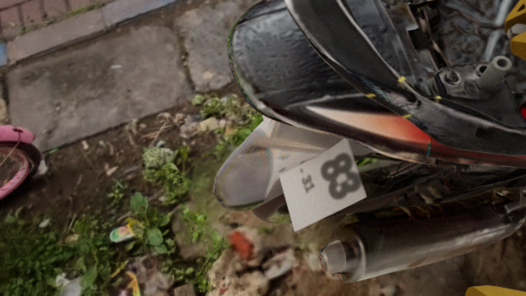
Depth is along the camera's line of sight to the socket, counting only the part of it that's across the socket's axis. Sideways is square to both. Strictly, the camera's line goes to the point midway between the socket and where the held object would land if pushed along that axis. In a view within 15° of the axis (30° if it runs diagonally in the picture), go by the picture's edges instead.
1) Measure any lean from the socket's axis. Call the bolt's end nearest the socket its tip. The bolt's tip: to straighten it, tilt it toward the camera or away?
Toward, by 9°.
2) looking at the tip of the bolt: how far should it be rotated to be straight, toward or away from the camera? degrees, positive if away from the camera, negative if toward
-9°
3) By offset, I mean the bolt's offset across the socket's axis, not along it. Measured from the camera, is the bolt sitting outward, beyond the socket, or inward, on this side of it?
Inward
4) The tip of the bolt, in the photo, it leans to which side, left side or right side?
right
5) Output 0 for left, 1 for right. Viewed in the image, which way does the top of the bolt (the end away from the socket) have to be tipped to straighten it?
1
